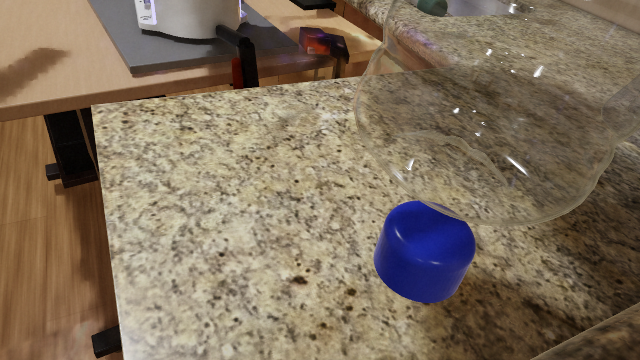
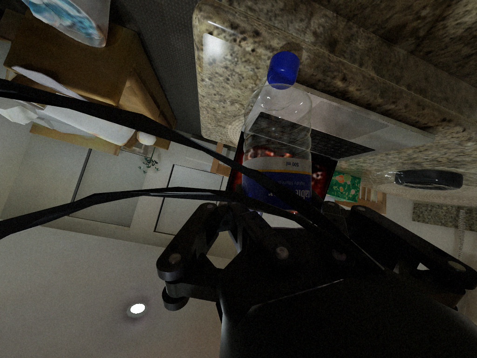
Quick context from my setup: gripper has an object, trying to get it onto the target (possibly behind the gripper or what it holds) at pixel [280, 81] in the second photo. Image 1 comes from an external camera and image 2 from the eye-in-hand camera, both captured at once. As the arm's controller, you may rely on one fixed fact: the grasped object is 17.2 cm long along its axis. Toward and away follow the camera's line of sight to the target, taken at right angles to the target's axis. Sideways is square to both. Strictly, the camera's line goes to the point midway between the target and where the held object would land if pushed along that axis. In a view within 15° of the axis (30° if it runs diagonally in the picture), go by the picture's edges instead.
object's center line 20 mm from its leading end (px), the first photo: (481, 109)
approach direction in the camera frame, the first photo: [-0.12, 0.76, 0.64]

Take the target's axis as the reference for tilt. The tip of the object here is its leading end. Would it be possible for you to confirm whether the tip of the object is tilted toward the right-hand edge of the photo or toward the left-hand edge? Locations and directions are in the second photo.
It is tilted toward the left-hand edge.

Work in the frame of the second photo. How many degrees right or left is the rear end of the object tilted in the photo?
12° right.
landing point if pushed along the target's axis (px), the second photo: (280, 79)
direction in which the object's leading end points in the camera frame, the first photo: [-0.30, 0.79, 0.53]

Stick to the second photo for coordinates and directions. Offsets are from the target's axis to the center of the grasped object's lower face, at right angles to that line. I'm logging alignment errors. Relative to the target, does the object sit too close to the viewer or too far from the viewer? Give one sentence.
It sits too close to the viewer.

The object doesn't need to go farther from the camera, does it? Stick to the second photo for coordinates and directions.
Yes, it does.
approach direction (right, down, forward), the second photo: [0.24, -0.97, 0.09]
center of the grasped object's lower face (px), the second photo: (275, 99)
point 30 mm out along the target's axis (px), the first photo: (465, 153)
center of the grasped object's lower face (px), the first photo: (446, 169)

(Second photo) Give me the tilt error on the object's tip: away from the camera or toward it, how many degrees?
Toward the camera, 2°
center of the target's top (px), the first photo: (433, 226)
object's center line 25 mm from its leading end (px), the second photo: (275, 123)
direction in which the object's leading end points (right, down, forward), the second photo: [0.04, -1.00, 0.08]
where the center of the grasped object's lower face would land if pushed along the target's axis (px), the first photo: (425, 221)
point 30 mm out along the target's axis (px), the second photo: (274, 108)
